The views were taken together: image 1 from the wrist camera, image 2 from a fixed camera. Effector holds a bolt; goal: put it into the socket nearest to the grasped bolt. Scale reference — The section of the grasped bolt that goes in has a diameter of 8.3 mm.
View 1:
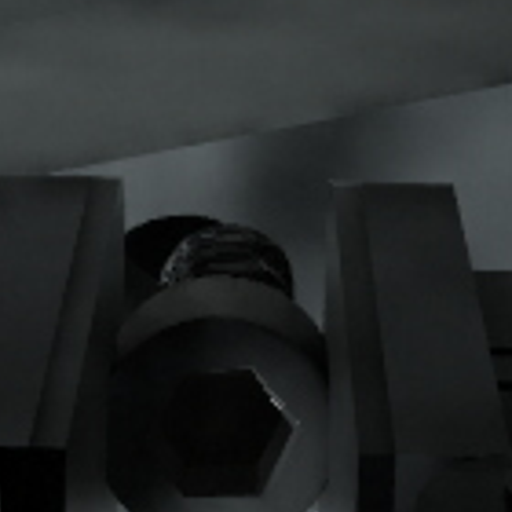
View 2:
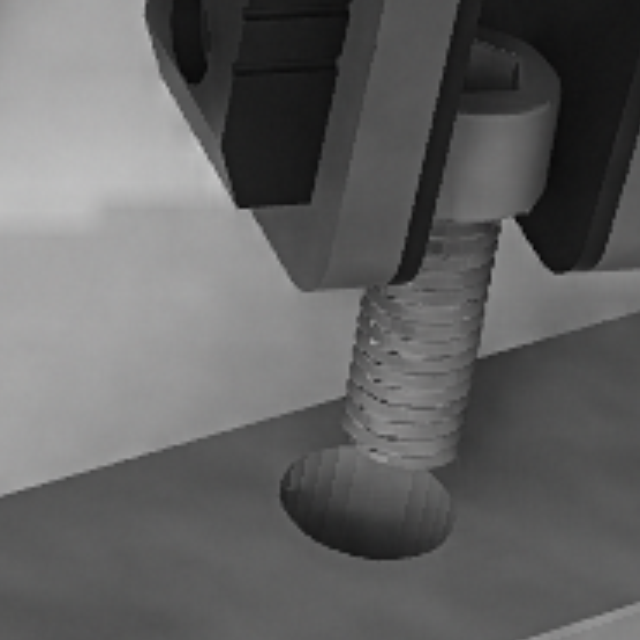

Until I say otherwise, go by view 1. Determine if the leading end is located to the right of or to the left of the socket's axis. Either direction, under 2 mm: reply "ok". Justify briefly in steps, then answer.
Leading end at (227, 287), socket at (184, 303)
Gap along the axis ≈ 3.4 mm
Pushed straight in, it lands at (229, 267)
Its miss has a component of 40.1 px to the right
Scale that way ≈ 15.74 px/mm
Offset = 40.1 / 15.74 = 2.5 mm
Answer: right
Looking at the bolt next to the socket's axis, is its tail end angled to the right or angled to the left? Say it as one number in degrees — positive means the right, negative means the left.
0
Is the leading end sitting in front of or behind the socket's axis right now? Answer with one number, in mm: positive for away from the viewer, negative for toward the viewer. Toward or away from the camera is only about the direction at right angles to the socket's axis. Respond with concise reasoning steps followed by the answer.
View 1: leading end at (227, 287), socket at (184, 303)
View 2: leading end at (400, 436), socket at (368, 502)
Let g be the gap along the axis, d the offset away from view 1's camera, and s the offset to the right in view 1
s ≈ 2.5 mm
In view 1 it looks -1.3 mm out along the axis: 0.38 g + 0.92 d - 0.02 s = -1.3
In view 2 it looks 4.8 mm out along the axis: 0.79 g - 0.56 d + 0.25 s = 4.8
Solving: g = 3.3 mm, d = -2.7 mm
Answer: -2.7
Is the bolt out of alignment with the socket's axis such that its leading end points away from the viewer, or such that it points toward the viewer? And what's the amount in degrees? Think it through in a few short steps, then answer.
Leading end at (227, 287)
20 mm back along its center line: (220, 385)
If it were straight, that would be at (213, 423)
The difference has a component of 36.8 px toward the viewer
At about 16.79 px/mm, that's 36.8 / 16.79 = 2.2 mm
Its tail end leans asin(2.2 / 20) = 6° that way, so its leading end points away from the viewer
Answer: away, 6°
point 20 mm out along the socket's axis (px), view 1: (165, 437)
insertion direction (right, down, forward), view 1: [-0.01, -0.23, 0.97]
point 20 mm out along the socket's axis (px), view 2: (419, 264)
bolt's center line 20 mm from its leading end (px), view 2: (444, 177)
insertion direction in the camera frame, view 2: [-0.24, 0.72, 0.65]
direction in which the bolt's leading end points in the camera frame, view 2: [-0.21, 0.79, 0.57]
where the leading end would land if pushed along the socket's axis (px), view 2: (392, 475)
